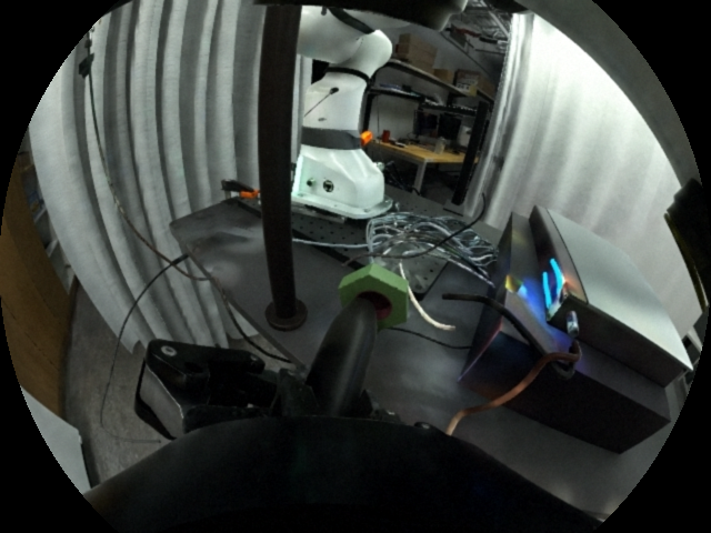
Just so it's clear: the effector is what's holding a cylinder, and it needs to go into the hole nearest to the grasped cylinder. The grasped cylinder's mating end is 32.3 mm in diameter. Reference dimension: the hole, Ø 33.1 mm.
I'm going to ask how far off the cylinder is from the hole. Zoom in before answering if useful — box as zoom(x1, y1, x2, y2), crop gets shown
zoom(260, 250, 460, 450)
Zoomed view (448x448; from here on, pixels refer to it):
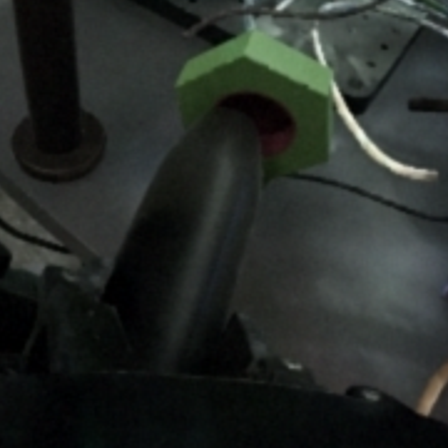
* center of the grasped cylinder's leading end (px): (228, 130)
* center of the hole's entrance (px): (252, 125)
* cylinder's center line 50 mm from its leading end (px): (192, 229)
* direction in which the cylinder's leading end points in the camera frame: [0.26, -0.54, 0.80]
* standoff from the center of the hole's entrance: 2.0 mm
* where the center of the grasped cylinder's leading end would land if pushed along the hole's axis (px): (230, 126)
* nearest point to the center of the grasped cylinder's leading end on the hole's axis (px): (251, 129)
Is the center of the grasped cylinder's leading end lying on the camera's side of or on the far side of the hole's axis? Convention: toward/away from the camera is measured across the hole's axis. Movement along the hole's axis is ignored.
far side
